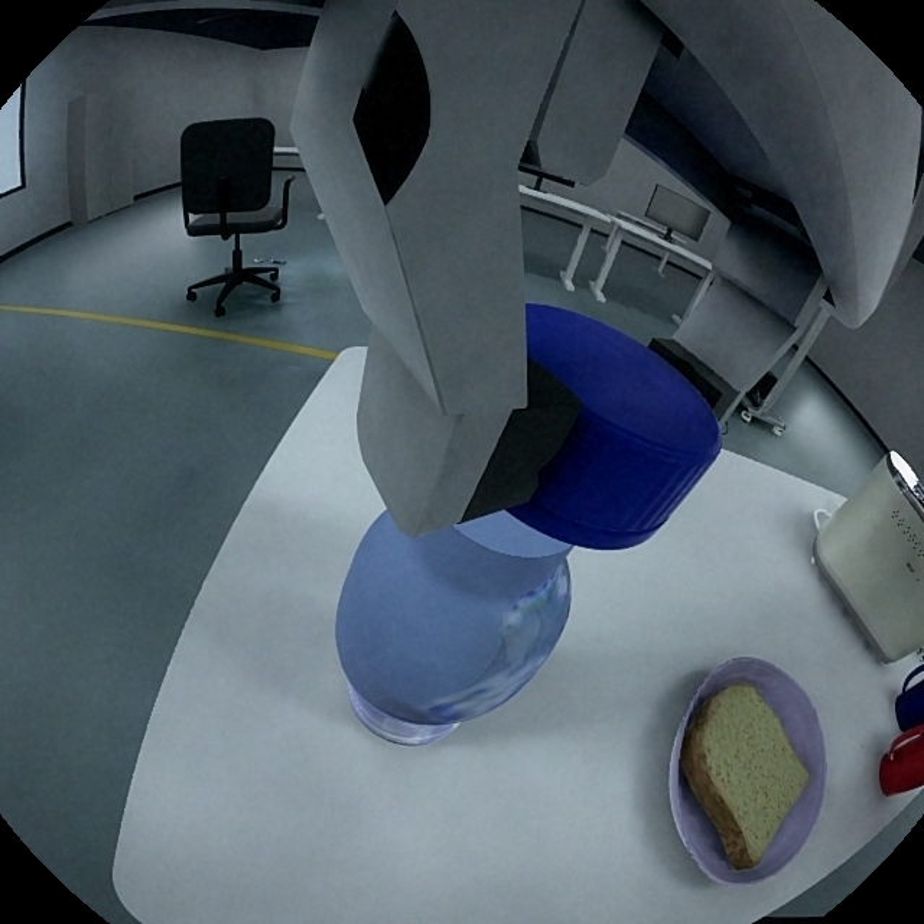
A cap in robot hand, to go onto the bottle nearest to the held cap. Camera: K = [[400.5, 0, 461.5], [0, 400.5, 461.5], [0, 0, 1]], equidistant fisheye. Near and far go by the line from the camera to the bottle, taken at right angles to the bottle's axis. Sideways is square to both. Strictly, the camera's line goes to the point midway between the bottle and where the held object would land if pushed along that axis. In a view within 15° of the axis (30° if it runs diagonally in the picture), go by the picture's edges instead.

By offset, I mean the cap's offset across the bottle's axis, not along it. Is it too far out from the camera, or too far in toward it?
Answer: Too far in toward the camera, 3.5 mm.

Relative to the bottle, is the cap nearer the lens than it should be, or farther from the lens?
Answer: Nearer

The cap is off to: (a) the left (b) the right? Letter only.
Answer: b

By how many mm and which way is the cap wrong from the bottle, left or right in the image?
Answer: 5.8 mm right

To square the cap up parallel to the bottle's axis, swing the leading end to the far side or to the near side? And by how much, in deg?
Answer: Far side, 3.0 deg

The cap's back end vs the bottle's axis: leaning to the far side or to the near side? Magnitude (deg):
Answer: Far side, 3.0 deg
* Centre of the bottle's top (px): [512, 486]
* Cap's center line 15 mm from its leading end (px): [606, 378]
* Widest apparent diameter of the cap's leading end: 239 px
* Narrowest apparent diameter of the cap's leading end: 136 px
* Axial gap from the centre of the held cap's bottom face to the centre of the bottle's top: 16.2 mm
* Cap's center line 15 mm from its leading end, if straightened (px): [603, 379]
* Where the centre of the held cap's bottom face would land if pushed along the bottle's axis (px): [532, 510]
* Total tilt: 3.6 deg
